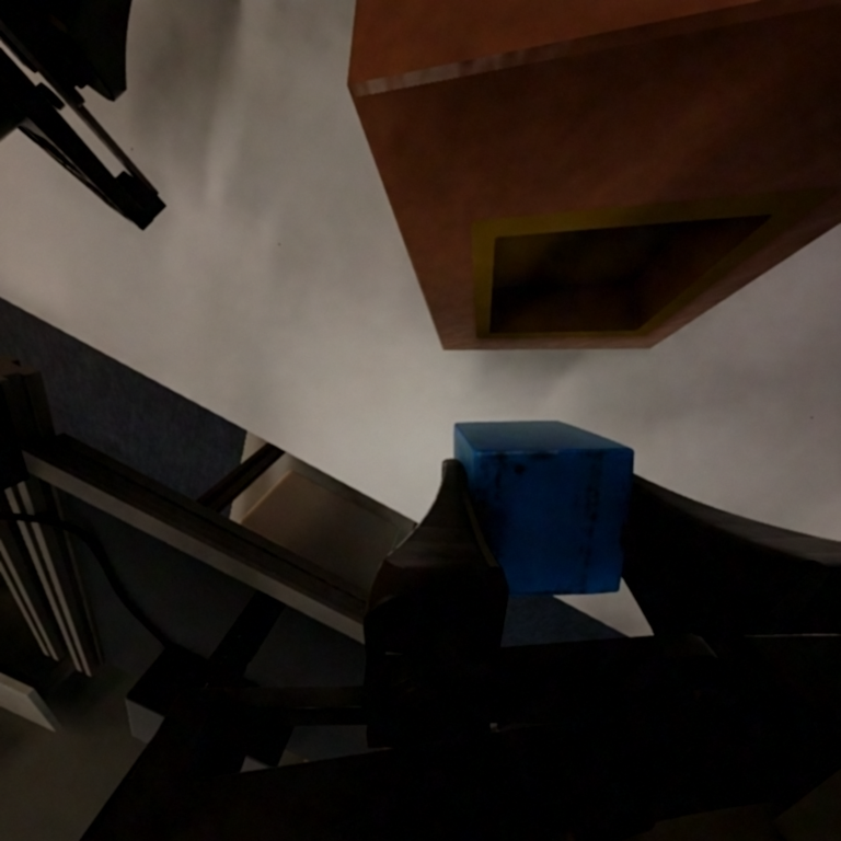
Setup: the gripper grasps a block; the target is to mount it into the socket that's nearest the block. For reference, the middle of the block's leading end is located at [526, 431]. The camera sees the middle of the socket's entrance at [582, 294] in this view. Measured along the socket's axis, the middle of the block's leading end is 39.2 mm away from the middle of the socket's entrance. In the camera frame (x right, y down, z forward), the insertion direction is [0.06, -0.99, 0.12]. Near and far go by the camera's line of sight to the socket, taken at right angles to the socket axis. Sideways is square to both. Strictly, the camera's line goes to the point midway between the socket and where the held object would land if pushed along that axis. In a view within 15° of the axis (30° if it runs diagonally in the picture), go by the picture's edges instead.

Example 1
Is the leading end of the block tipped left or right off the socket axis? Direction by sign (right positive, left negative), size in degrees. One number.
2

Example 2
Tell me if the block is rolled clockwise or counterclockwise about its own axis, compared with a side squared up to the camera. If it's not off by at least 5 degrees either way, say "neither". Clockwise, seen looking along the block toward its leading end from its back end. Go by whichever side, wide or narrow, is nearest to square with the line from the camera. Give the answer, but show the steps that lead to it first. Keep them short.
Across its leading end, its midline runs from [462, 433] to [590, 430]
Square to the camera, that would run from [462, 428] to [599, 435]
So it's rolled about 21° clockwise
Answer: clockwise

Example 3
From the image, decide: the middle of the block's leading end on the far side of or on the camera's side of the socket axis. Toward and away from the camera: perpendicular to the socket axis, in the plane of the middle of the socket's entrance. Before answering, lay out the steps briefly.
Leading end at [526, 431], socket at [582, 294]
Gap along the axis ≈ 39.2 mm
Pushed straight in, it lands at [528, 333]
Its miss has a component of 32.5 px away from the camera
Scale that way ≈ 1.28 px/mm
Offset = 32.5 / 1.28 = 25.4 mm
Answer: far side

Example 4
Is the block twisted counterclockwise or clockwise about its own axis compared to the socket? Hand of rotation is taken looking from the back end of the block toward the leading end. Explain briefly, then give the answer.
Across its leading end, its midline runs from [462, 433] to [590, 430]
Matched to the socket, that would run from [461, 430] to [597, 433]
So it's rolled about 13° clockwise
Answer: clockwise

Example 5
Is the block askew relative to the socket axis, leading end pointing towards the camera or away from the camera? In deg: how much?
17 degrees towards
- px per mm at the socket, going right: 3.8
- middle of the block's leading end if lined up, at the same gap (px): [581, 424]
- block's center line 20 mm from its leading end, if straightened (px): [525, 485]
